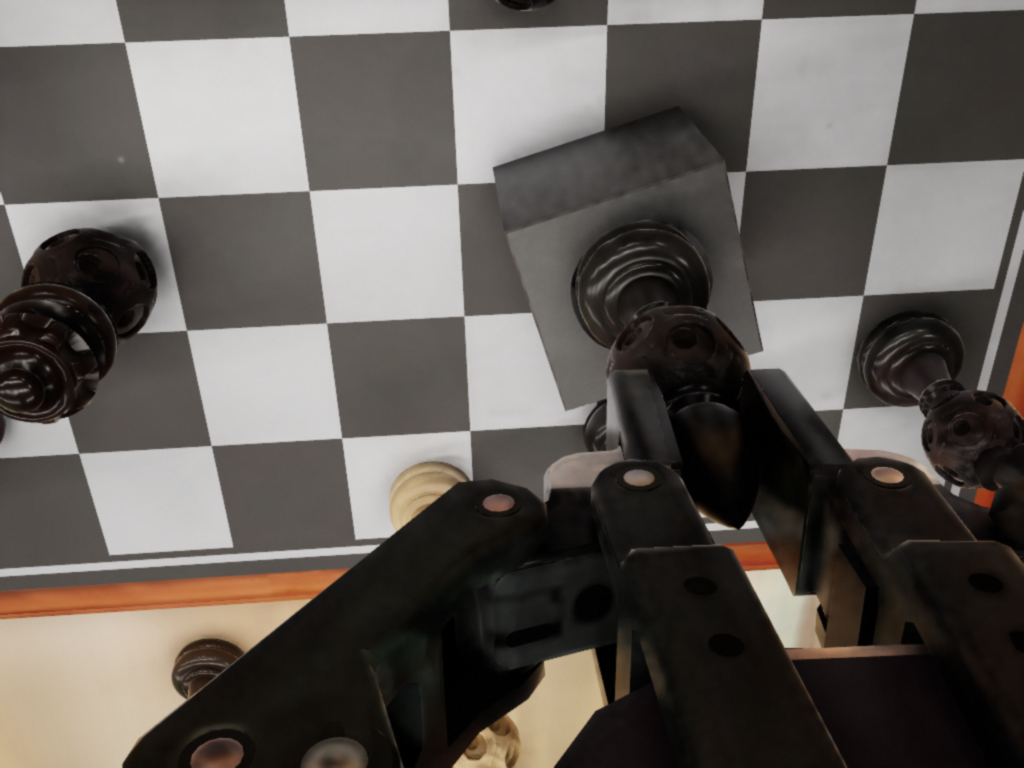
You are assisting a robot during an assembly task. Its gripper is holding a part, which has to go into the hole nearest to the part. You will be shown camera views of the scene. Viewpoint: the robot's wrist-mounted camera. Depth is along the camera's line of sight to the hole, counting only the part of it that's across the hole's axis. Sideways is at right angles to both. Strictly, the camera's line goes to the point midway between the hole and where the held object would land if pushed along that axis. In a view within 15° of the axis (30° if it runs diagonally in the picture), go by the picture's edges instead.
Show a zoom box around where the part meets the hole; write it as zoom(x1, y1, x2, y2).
zoom(380, 40, 960, 620)
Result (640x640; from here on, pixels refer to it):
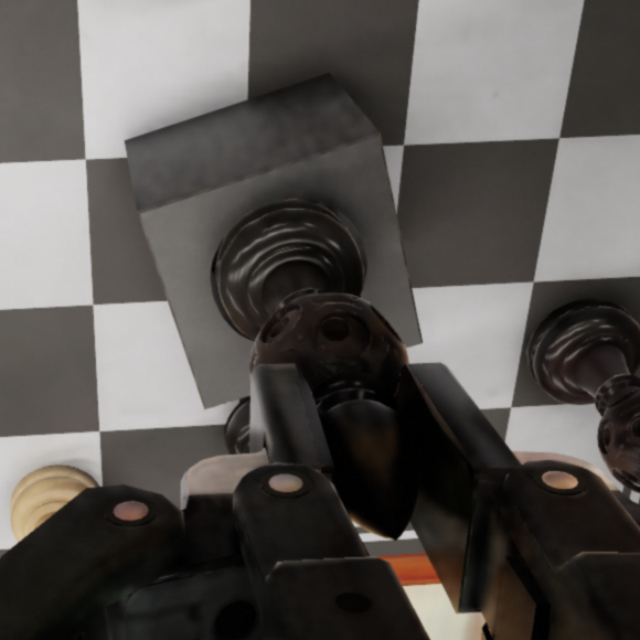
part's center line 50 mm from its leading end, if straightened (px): (338, 388)

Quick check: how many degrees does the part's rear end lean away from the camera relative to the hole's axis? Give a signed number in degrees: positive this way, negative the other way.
-1.3
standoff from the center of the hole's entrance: 5 mm

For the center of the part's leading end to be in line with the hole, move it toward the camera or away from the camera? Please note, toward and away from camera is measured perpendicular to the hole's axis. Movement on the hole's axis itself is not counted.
away

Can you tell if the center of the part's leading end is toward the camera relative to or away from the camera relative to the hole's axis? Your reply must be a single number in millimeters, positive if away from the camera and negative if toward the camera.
-5
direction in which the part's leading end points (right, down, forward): [-0.04, -0.50, 0.87]
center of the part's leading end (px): (283, 264)

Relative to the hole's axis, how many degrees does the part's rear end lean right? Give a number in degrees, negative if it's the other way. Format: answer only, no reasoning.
-1.3
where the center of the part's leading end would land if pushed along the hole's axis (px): (279, 254)
